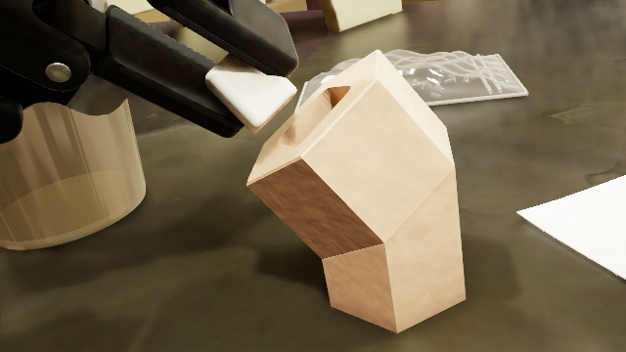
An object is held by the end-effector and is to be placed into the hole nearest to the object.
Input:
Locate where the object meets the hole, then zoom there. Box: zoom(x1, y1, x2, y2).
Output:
zoom(170, 10, 390, 230)
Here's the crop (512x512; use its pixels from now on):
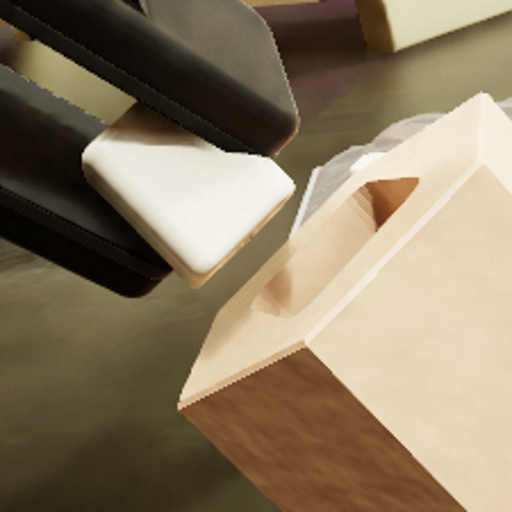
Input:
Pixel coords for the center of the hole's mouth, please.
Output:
(331, 245)
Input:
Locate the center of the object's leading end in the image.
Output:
(245, 241)
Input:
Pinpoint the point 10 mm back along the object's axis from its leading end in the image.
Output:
(177, 172)
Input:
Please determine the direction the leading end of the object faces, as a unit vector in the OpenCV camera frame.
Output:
[0.70, 0.71, 0.10]
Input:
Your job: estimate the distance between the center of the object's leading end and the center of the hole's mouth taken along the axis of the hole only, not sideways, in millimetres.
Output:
6.1
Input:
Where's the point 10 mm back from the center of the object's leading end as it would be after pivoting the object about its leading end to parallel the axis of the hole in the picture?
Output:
(178, 172)
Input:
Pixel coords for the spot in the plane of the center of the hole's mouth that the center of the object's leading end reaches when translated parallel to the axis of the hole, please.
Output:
(284, 282)
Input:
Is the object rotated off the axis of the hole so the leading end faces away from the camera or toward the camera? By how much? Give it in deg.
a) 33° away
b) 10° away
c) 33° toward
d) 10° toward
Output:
d
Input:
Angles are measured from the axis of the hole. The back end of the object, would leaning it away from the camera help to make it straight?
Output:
No
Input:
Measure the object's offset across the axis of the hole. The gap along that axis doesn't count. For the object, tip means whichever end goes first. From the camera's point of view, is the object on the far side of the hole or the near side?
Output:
The far side
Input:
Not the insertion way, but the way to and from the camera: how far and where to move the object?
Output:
2.9 mm closer to the camera
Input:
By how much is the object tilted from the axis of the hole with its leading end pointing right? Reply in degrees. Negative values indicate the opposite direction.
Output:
1
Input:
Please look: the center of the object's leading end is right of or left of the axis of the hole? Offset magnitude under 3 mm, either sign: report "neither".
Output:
Left
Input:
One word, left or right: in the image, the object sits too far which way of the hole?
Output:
left
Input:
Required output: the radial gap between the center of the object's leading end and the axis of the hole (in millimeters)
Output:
6.9
